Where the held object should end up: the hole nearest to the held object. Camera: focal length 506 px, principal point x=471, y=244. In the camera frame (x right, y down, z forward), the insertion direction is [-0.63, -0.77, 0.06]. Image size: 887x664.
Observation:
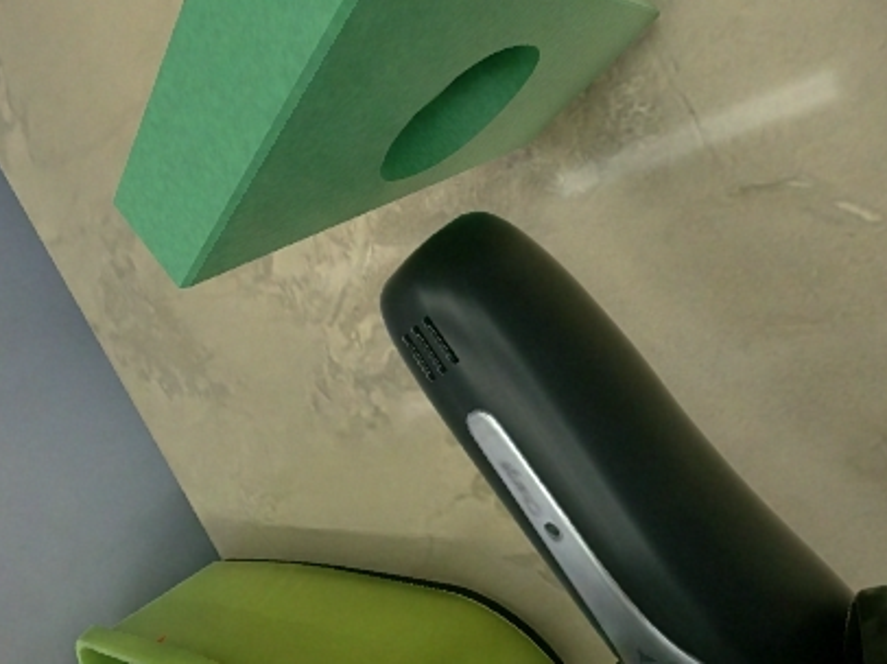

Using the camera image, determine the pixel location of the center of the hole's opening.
x=461, y=117
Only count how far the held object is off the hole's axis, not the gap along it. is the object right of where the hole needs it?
no
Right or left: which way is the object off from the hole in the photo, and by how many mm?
Left, 19 mm
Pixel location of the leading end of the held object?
x=423, y=244
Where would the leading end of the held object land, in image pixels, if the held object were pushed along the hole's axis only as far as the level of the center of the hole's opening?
x=384, y=196
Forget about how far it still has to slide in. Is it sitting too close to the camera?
No
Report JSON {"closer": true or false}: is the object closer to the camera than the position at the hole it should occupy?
{"closer": false}
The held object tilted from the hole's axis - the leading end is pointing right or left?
left
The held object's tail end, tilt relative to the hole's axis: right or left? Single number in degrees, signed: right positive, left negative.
2
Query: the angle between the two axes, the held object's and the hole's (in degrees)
2
